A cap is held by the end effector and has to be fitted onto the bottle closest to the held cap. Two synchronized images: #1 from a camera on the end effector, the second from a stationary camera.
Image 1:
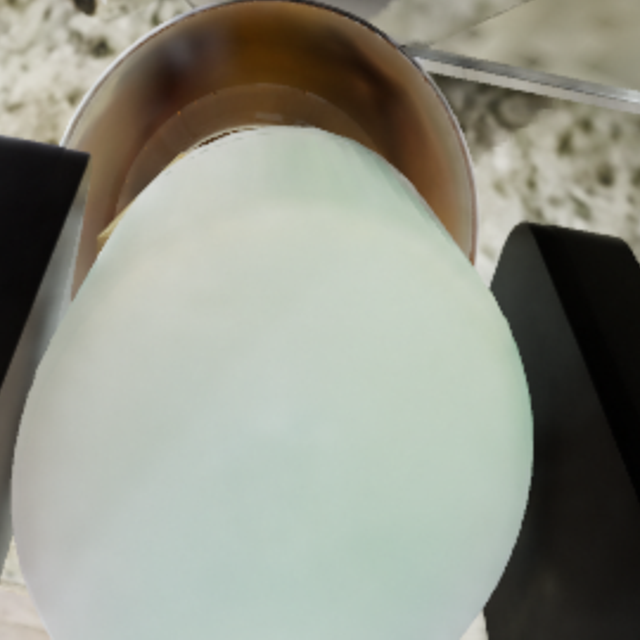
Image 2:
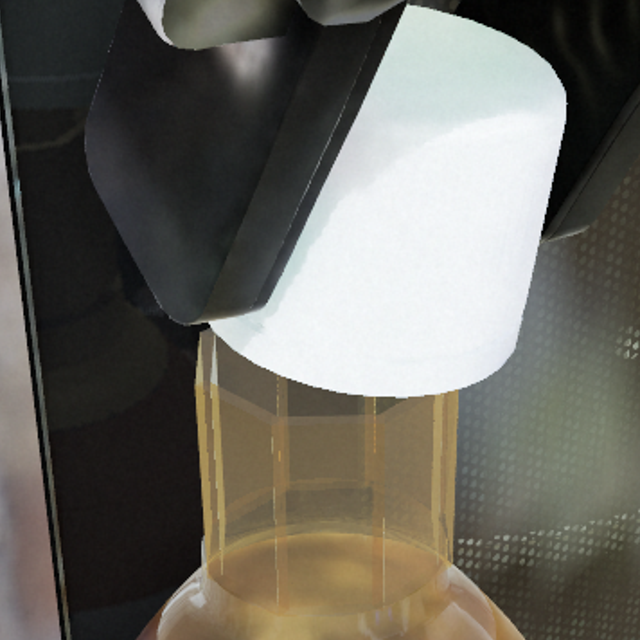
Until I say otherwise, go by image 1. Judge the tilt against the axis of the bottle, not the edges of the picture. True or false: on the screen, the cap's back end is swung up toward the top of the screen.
False
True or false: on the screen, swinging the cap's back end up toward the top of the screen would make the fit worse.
False
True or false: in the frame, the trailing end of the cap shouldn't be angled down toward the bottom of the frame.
True
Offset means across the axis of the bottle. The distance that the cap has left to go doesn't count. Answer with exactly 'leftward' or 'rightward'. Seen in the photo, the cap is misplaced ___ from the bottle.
rightward
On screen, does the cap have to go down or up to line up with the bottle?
Up
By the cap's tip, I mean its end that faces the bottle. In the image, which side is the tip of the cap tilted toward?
Left
